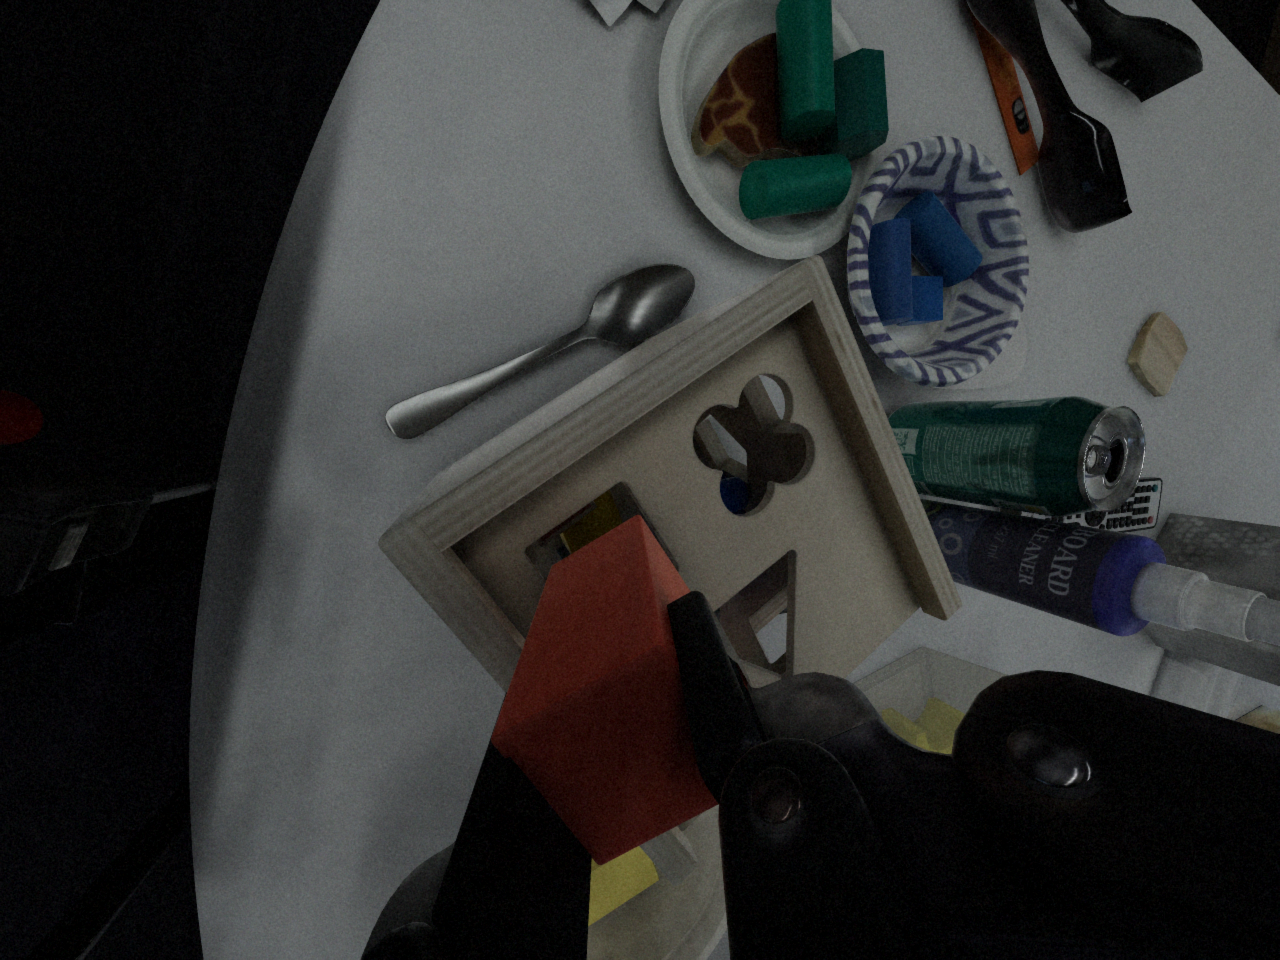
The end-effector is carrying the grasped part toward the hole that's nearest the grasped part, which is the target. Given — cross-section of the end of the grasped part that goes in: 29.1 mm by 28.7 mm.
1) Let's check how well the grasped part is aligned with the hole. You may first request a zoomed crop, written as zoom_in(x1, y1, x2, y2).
zoom_in(460, 400, 880, 820)
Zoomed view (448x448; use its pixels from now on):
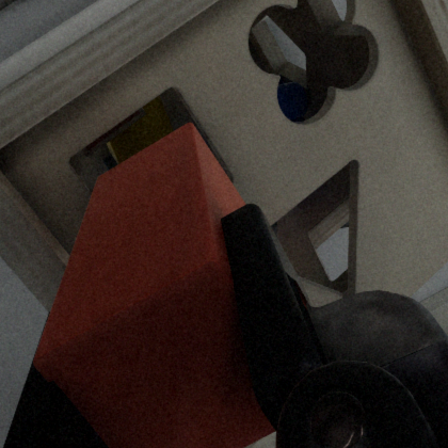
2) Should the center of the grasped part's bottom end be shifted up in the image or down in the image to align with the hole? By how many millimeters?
up, 3 mm
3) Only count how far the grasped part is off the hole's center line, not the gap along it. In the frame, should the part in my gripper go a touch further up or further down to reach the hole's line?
up
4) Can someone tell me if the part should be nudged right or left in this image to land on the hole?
It should be nudged left.
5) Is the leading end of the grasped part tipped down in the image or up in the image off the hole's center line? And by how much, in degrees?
up, 5.9 degrees
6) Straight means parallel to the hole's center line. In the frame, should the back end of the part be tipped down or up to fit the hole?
up
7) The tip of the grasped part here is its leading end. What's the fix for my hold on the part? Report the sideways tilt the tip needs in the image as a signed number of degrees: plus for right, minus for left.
-16.8°
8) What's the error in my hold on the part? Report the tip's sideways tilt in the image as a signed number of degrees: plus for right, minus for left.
16.8°
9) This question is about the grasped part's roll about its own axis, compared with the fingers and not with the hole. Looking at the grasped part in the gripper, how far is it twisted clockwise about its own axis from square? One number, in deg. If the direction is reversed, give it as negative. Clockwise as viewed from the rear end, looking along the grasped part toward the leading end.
-2.2
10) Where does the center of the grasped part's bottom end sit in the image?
(173,192)
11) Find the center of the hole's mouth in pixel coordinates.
(156,172)
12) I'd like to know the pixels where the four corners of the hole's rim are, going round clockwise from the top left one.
(65,161), (174,84), (236,181), (138,258)
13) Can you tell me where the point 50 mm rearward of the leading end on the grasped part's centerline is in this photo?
(175,334)
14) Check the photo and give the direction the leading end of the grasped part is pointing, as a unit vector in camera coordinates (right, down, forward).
[-0.05, -0.23, 0.97]
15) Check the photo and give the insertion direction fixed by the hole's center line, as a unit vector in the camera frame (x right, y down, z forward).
[-0.33, -0.12, 0.94]
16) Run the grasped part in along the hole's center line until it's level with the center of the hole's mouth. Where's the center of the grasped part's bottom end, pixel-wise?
(165,182)
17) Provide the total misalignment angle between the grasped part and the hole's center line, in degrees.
17.8 degrees
